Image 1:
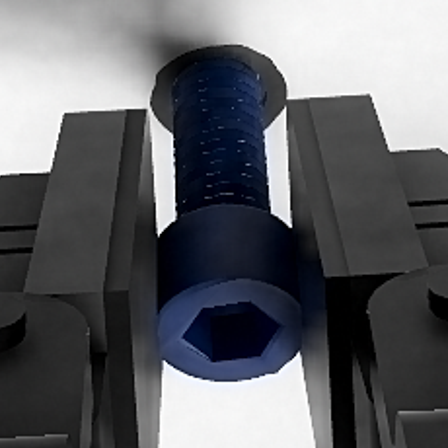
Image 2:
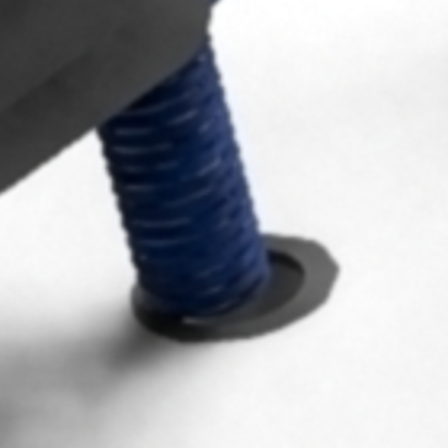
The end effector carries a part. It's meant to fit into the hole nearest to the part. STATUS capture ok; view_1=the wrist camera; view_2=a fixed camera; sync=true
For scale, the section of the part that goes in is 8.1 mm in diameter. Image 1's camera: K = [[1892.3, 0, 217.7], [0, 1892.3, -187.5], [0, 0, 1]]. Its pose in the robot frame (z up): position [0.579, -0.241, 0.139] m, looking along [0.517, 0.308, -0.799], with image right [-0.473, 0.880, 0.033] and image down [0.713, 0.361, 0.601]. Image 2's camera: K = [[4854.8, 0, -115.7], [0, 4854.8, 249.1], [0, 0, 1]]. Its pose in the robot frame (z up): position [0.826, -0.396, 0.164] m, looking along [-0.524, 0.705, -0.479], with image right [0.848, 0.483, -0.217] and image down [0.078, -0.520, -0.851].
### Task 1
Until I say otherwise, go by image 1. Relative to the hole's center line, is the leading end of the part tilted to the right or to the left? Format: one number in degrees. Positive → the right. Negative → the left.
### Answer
-1
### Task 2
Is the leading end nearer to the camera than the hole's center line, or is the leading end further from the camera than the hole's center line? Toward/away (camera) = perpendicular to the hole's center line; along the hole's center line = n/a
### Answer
Nearer
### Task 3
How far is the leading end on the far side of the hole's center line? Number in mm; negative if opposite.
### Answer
-2
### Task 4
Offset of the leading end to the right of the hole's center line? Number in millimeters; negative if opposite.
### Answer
0
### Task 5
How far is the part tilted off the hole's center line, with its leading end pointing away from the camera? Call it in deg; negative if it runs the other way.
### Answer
2
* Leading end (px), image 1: (215, 87)
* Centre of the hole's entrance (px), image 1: (219, 96)
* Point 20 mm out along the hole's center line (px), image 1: (227, 267)
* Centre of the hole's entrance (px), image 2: (234, 286)
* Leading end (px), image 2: (207, 287)
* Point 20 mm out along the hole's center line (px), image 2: (173, 1)
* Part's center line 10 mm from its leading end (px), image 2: (169, 148)
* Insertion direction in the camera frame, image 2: [0.22, 0.85, 0.48]
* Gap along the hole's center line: 0 mm
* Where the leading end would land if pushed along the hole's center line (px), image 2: (208, 294)
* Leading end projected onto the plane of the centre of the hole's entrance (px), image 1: (215, 83)
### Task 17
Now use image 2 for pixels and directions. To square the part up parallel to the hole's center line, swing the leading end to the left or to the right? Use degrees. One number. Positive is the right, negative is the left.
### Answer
-2
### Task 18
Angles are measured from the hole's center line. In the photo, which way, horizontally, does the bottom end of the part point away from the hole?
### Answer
Right
